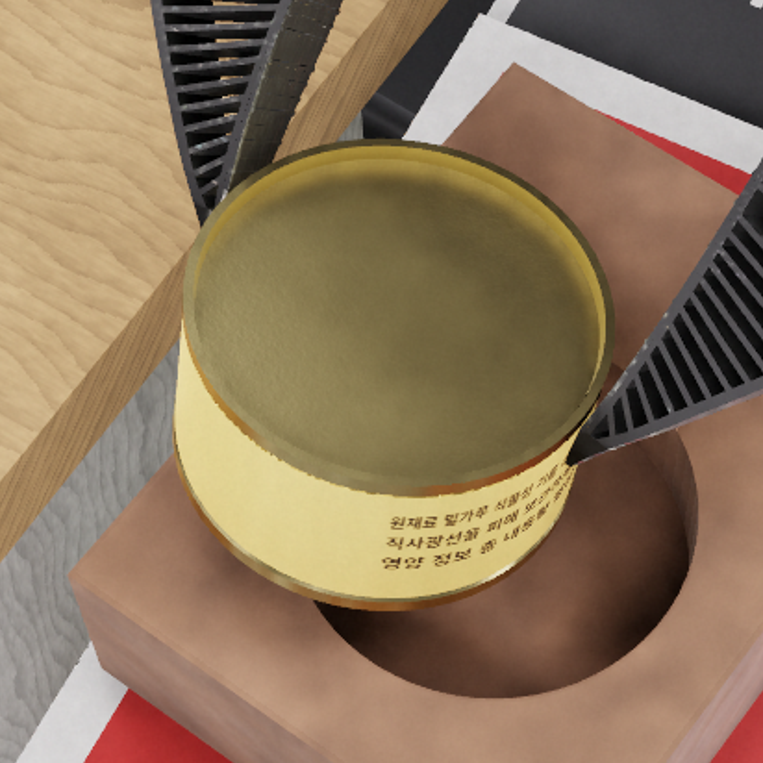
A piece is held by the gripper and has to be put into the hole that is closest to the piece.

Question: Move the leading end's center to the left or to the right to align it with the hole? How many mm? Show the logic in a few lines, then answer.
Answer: Leading end at (375, 436), hole at (493, 506)
Gap along the axis ≈ 8.2 mm
Pushed straight in, it lands at (377, 456)
Its miss has a component of 114.1 px to the left
Scale that way ≈ 5.39 px/mm
Offset = 114.1 / 5.39 = 21.2 mm
Answer: right, 21.2 mm

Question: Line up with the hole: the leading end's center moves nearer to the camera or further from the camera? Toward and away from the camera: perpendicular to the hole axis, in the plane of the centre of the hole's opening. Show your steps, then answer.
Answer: Leading end at (375, 436), hole at (493, 506)
Gap along the axis ≈ 8.2 mm
Pushed straight in, it lands at (377, 456)
Its miss has a component of 54.9 px further from the camera
Scale that way ≈ 4.84 px/mm
Offset = 54.9 / 4.84 = 11.3 mm
Answer: nearer

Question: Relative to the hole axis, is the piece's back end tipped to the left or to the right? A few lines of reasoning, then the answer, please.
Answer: Leading end at (375, 436)
30 mm back along its center line: (394, 339)
If it were straight, that would be at (368, 358)
The difference has a component of 26.1 px to the right
At about 5.76 px/mm, that's 26.1 / 5.76 = 4.5 mm
Its back end leans asin(4.5 / 30) = 9° that way, so its leading end points to the left
Answer: right

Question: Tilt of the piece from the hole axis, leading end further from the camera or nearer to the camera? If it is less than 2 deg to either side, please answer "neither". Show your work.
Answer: Leading end at (375, 436)
30 mm back along its center line: (394, 339)
If it were straight, that would be at (368, 358)
The difference has a component of 19.5 px further from the camera
At about 5.05 px/mm, that's 19.5 / 5.05 = 3.9 mm
Its back end leans asin(3.9 / 30) = 7° that way, so its leading end points nearer to the camera
Answer: nearer
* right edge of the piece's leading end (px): (574, 445)
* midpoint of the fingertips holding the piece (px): (351, 442)
